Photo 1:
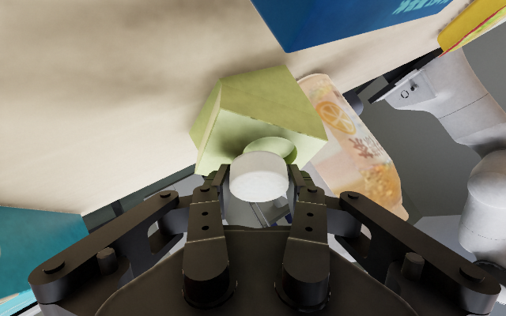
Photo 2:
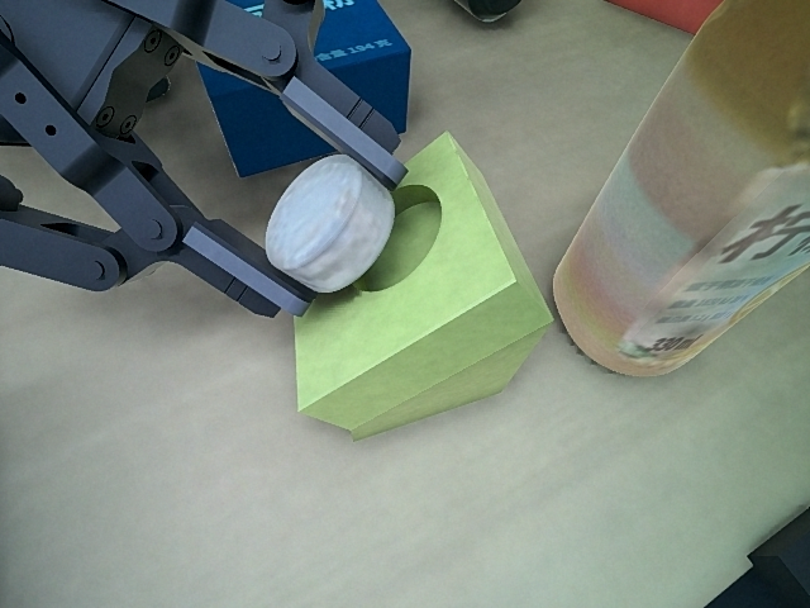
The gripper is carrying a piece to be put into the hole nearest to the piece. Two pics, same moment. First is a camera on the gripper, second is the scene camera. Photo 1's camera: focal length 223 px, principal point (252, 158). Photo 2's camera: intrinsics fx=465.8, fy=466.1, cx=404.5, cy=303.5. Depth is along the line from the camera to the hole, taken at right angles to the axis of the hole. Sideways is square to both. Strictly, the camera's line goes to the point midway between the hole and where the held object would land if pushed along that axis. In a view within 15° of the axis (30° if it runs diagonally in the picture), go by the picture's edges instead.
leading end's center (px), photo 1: (258, 168)
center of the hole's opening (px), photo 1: (269, 156)
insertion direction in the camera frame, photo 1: [-0.03, -0.78, 0.63]
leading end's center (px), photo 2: (346, 237)
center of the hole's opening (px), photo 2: (390, 236)
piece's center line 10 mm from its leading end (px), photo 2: (324, 220)
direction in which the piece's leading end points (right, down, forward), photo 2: [0.59, 0.42, 0.69]
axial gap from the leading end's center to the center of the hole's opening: 11.6 mm
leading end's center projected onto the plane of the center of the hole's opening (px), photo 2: (370, 256)
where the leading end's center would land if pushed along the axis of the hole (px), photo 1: (257, 155)

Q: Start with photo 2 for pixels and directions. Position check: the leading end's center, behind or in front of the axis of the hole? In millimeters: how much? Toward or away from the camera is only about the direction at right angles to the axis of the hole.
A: 1.7 mm behind

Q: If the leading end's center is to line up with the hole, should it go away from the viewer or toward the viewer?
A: toward
